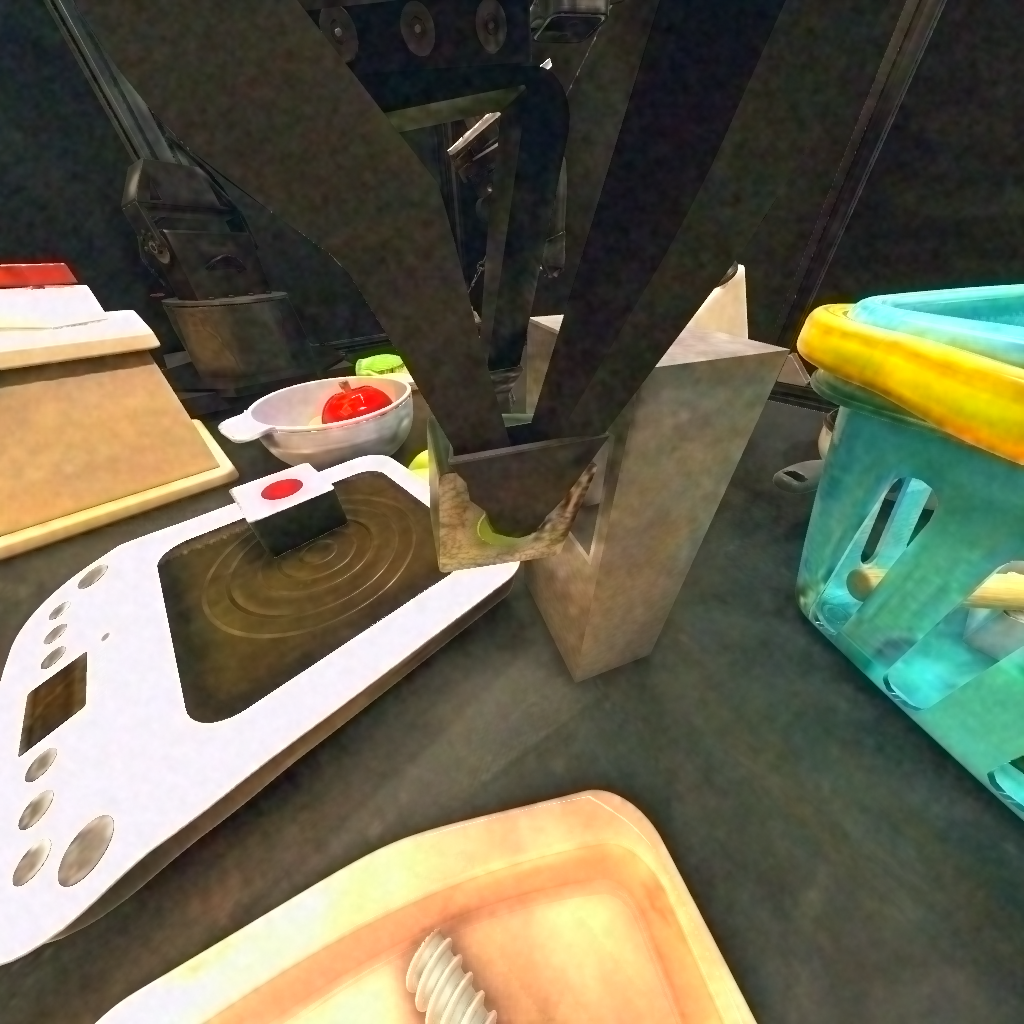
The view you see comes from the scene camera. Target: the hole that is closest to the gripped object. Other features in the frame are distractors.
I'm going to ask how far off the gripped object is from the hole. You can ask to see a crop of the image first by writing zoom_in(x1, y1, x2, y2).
zoom_in(380, 340, 700, 660)
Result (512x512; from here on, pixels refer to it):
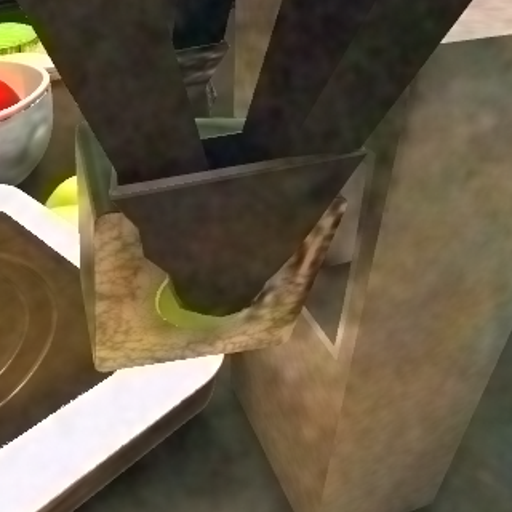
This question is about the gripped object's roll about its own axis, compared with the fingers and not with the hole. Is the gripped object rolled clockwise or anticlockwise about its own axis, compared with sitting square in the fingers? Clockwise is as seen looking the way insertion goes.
Clockwise
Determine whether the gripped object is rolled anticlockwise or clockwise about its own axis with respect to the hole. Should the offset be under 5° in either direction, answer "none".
Clockwise
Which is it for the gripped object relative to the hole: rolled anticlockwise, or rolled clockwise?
Clockwise
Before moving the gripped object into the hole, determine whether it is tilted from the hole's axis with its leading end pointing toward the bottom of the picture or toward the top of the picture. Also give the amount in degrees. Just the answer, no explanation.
Down, 7°
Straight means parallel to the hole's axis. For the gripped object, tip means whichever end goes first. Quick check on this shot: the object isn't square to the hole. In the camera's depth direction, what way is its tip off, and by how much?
Away from the camera, 2°
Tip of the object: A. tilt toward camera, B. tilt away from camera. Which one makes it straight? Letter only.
A
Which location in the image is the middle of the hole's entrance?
[317, 233]
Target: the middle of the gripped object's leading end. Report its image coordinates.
[291, 237]
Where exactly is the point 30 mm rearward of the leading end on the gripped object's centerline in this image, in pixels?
[129, 252]
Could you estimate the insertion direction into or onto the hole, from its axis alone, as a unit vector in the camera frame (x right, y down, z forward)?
[0.94, -0.22, 0.25]
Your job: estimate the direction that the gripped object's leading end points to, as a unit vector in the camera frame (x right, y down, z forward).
[0.95, -0.10, 0.29]
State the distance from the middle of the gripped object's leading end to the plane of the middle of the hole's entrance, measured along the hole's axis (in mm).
5.2 mm
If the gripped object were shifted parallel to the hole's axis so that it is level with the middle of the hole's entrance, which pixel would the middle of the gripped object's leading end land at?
[317, 232]
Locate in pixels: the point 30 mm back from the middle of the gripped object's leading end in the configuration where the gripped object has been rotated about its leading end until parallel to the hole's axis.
[132, 273]
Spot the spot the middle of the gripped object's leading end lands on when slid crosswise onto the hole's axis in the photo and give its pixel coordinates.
[291, 238]
